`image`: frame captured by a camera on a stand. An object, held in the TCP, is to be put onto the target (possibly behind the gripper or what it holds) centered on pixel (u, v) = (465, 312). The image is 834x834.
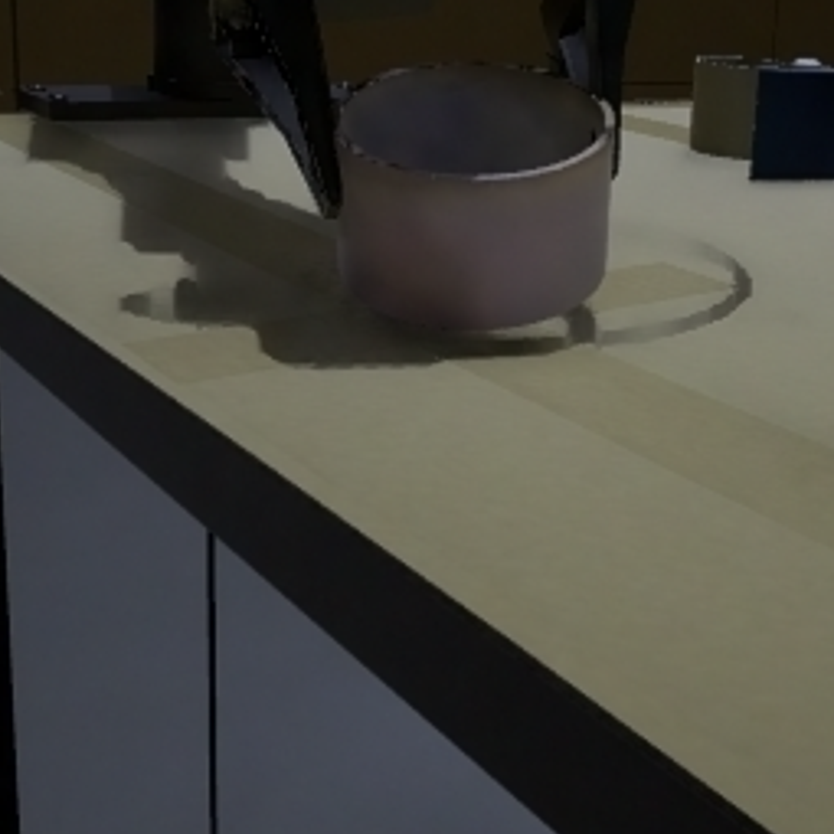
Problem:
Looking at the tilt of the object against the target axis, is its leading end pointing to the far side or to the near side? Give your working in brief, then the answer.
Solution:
If it were straight, the object would be seen about 78° from end-on
It's seen about 61° from end-on
Its top leans 78 - 61 = 17° to the near side, so its leading end points to the far side
=> Far side
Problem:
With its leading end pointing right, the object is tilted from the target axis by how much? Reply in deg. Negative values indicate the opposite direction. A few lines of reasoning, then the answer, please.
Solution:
Leading end at (472, 260)
30 mm back along its center line: (473, 171)
If it were straight, that would be at (476, 162)
The difference has a component of 3.3 px left
At about 3.35 px/mm, that's 3.3 / 3.35 = 1.0 mm
Its top leans asin(1.0 / 30) = 2° that way, so its leading end points right
=> 2
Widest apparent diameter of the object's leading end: 267 px
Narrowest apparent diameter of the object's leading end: 132 px
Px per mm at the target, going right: 3.2
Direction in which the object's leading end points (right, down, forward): [-0.03, 0.82, 0.57]
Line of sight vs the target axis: 76 deg
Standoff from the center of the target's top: 16.2 mm
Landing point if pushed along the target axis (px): (470, 311)
